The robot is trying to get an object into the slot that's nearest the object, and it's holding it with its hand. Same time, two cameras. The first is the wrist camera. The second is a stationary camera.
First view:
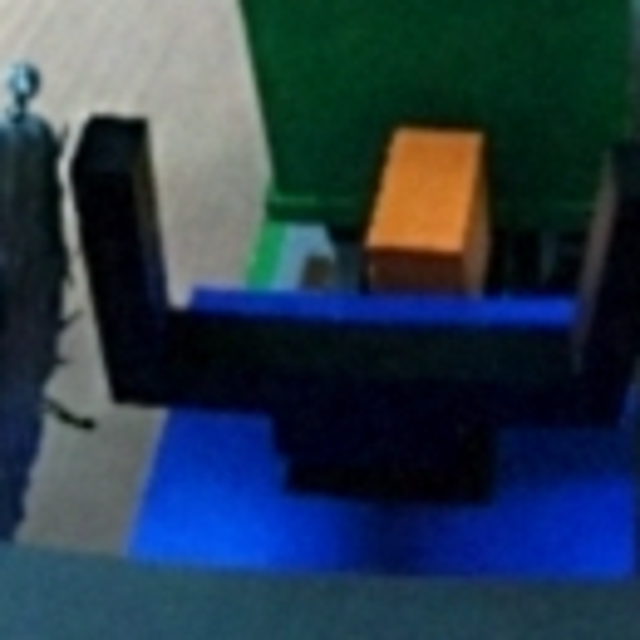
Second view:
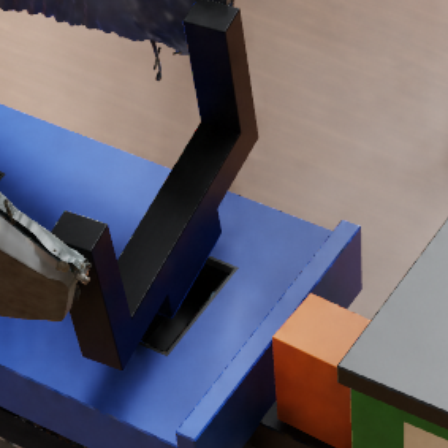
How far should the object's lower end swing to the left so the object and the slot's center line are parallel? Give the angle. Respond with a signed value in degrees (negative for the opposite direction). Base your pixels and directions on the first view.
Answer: -7
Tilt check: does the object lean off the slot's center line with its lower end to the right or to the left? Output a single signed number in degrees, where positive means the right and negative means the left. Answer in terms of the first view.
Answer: -7
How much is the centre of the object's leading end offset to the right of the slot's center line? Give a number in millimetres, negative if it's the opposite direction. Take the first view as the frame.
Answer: -3
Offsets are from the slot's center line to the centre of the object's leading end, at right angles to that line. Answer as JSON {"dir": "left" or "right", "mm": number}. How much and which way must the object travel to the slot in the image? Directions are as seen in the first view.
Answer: {"dir": "right", "mm": 3}
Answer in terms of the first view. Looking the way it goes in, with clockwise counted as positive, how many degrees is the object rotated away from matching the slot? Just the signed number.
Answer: -5
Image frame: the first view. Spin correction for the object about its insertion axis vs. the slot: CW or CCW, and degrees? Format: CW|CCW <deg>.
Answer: CW 5
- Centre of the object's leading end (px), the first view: (365, 441)
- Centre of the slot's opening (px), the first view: (391, 459)
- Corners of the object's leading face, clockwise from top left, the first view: (281, 411), (451, 419), (451, 471), (275, 463)
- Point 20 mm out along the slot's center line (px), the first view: (373, 351)
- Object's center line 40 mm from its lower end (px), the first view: (375, 183)
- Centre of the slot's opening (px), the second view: (175, 299)
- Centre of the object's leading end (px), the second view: (179, 274)
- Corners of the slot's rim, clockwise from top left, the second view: (184, 250), (230, 269), (165, 350), (118, 329)
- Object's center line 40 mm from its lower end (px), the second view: (149, 130)
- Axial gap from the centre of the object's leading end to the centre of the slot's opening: 4 mm
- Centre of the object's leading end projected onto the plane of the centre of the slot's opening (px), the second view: (180, 289)
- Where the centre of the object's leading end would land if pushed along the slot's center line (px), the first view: (368, 460)
